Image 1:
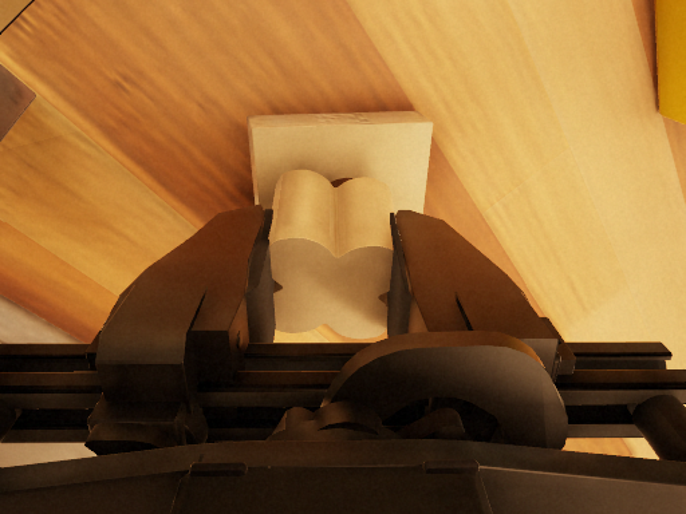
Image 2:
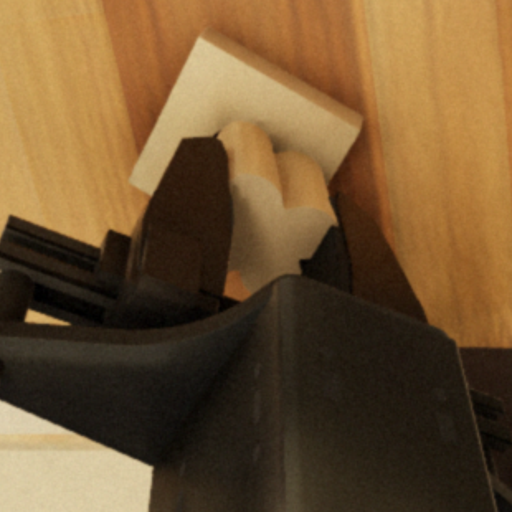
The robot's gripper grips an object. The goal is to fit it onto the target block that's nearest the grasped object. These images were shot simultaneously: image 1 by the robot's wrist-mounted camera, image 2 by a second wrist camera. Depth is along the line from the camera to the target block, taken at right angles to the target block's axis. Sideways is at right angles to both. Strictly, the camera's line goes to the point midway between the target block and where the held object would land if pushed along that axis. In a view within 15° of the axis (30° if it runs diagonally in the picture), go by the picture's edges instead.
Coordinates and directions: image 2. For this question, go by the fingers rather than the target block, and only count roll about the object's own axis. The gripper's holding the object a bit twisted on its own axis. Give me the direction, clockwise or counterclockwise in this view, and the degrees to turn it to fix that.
Counterclockwise, 7°
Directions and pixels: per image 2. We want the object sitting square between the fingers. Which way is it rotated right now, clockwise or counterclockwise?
Right now it's rotated clockwise, by 7°.
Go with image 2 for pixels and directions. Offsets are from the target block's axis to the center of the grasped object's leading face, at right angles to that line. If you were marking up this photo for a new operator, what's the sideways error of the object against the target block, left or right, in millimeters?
Right, 5.3 mm
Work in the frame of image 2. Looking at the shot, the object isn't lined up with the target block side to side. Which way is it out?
Right
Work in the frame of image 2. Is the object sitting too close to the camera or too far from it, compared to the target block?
Too far
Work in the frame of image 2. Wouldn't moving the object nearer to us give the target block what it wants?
Yes
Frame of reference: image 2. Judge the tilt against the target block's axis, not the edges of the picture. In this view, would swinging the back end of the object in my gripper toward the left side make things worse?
No
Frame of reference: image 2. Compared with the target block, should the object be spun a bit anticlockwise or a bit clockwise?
anticlockwise
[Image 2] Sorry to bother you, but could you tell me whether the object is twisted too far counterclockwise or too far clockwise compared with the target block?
Clockwise
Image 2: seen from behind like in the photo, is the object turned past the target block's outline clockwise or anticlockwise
clockwise
